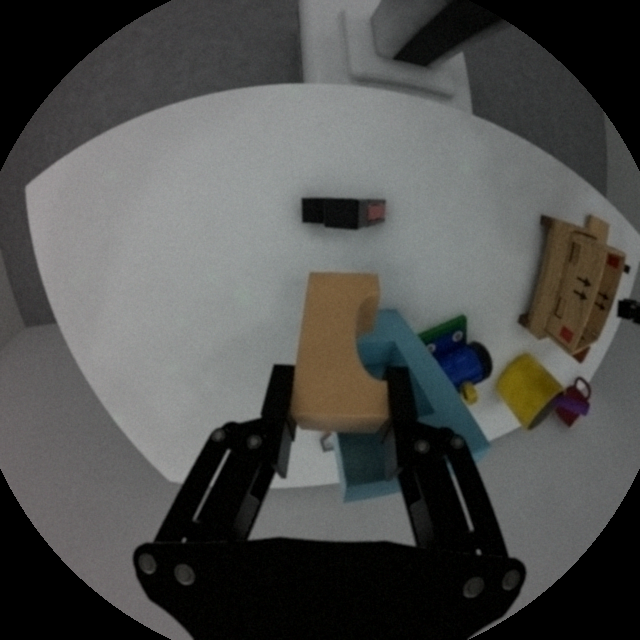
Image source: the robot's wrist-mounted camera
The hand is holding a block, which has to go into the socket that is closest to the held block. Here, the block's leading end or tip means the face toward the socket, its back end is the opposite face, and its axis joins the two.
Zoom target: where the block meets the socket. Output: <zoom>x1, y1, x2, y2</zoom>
<zoom>130, 240, 480, 590</zoom>
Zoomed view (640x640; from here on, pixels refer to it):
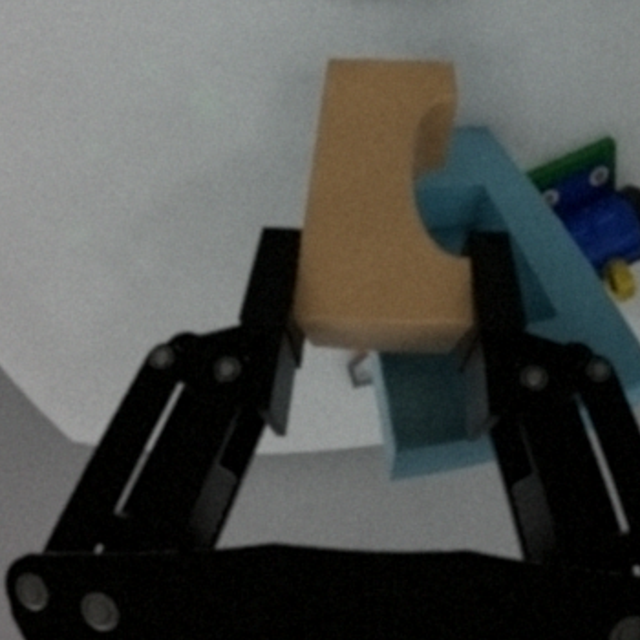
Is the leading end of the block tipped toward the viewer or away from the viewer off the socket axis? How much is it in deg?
away, 24°
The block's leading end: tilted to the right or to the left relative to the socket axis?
left
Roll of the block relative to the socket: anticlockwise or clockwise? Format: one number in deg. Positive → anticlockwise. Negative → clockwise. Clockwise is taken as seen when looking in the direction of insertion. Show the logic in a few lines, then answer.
Across its leading end, its midline runs from (325, 228) to (445, 232)
Matched to the socket, that would run from (325, 238) to (444, 222)
So it's rolled about 11° clockwise
Final answer: -11
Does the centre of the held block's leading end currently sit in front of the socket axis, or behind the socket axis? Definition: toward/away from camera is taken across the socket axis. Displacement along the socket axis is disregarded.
in front
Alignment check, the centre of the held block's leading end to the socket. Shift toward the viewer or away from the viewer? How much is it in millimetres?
away, 15.0 mm
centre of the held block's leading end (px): (385, 230)
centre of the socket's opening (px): (469, 247)
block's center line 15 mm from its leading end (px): (387, 200)
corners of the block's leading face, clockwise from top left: (336, 132), (441, 135), (447, 353), (312, 347)
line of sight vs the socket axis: 48°
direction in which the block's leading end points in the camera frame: [0.06, 0.59, 0.81]
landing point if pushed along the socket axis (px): (383, 275)
